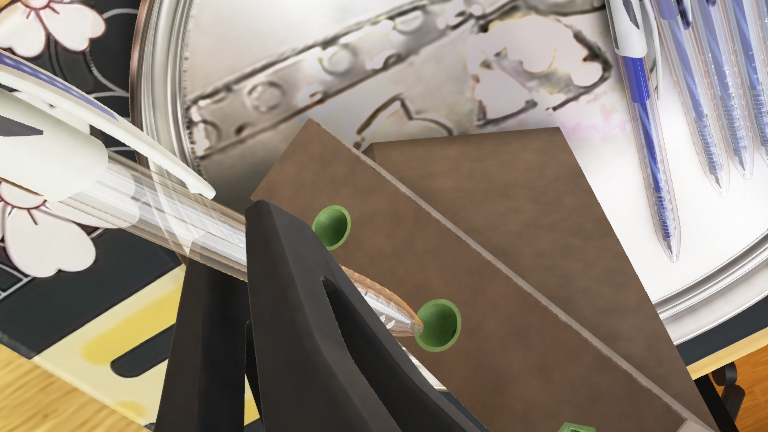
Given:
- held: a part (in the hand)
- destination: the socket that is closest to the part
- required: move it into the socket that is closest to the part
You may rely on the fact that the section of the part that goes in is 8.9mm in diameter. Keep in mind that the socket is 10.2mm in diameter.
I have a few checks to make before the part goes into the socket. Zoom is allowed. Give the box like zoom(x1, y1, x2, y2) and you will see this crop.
zoom(330, 250, 490, 410)
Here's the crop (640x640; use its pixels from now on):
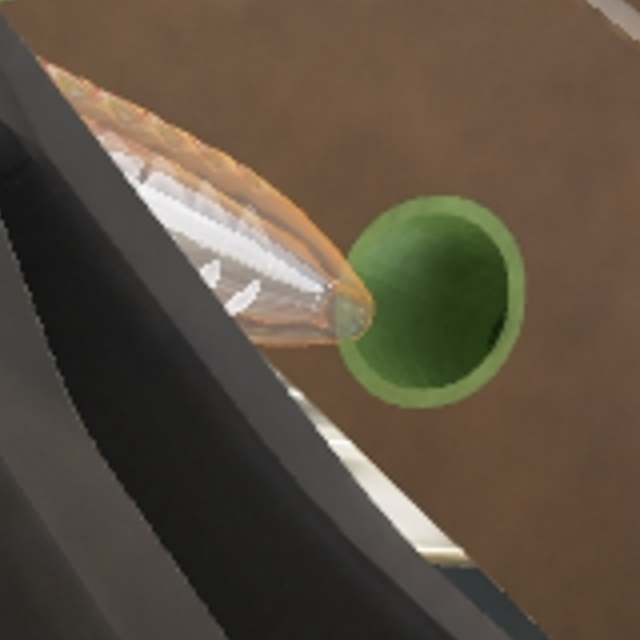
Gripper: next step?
Tilt the part's rear end 4° away from the viewer, pivoting on its leading end. Move the part 2.4 mm toward the top of the picture and 0.6 mm toward the viewer. Then push it straight in.
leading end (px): (345, 311)
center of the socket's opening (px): (428, 300)
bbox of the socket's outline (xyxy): [350, 213, 509, 389]
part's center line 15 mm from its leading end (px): (223, 254)
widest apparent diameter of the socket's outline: 181 px
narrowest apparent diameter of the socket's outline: 156 px
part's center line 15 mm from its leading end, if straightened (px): (204, 250)
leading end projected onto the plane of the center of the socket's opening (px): (403, 336)
